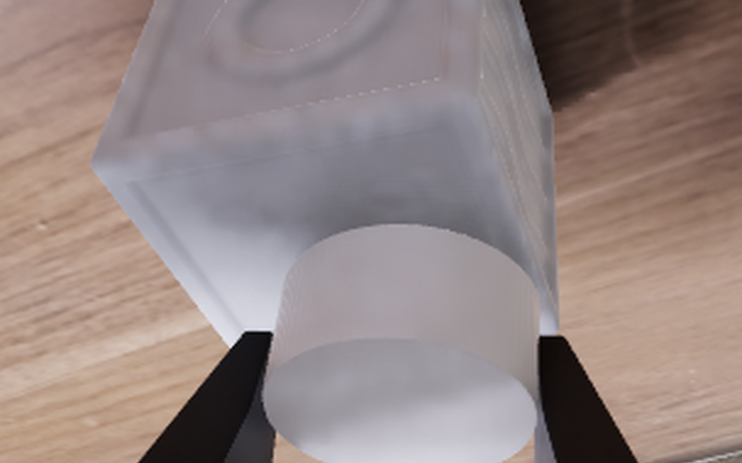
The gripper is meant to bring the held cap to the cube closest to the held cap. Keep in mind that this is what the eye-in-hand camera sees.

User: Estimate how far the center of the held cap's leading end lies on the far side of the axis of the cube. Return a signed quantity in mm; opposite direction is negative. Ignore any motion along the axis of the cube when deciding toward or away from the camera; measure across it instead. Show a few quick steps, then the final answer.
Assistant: Leading end at (411, 306), cube at (344, 259)
Gap along the axis ≈ 5.5 mm
Pushed straight on, it lands at (414, 276)
Its miss has a component of 9.5 px away from the camera
Scale that way ≈ 4.34 px/mm
Offset = 9.5 / 4.34 = 2.2 mm
Final answer: 2.2
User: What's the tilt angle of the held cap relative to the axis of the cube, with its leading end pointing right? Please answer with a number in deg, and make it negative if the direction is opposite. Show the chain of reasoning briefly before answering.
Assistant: Leading end at (411, 306)
10 mm back along its center line: (405, 366)
If it were straight, that would be at (406, 365)
The difference has a component of 1.1 px left
At about 7.35 px/mm, that's 1.1 / 7.35 = 0.1 mm
Its tail end leans asin(0.1 / 10) = 1° that way, so its leading end points right
Final answer: 1
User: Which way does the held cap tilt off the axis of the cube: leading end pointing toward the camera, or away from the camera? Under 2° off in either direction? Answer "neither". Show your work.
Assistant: If it were straight, the held cap would be seen about 53° from end-on
It's seen about 54° from end-on
Its tail end leans 54 - 53 = 1° away from the camera, so its leading end points toward the camera
Final answer: neither
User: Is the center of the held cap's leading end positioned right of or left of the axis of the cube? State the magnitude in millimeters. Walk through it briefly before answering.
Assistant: Leading end at (411, 306), cube at (344, 259)
Gap along the axis ≈ 5.5 mm
Pushed straight on, it lands at (414, 276)
Its miss has a component of 72.1 px right
Scale that way ≈ 6.93 px/mm
Offset = 72.1 / 6.93 = 10.4 mm
Final answer: right, 10.4 mm
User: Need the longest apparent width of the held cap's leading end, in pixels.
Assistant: 257 px
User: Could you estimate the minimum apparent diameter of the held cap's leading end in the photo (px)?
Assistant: 152 px
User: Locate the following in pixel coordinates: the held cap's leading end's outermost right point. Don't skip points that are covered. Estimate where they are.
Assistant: (538, 321)
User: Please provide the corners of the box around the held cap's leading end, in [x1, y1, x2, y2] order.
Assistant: [282, 223, 539, 376]
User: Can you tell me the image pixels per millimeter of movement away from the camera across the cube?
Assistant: 4.4
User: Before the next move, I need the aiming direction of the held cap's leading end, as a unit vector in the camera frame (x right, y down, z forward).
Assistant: [0.04, -0.75, 0.66]
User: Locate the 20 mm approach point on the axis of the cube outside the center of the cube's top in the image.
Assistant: (326, 376)
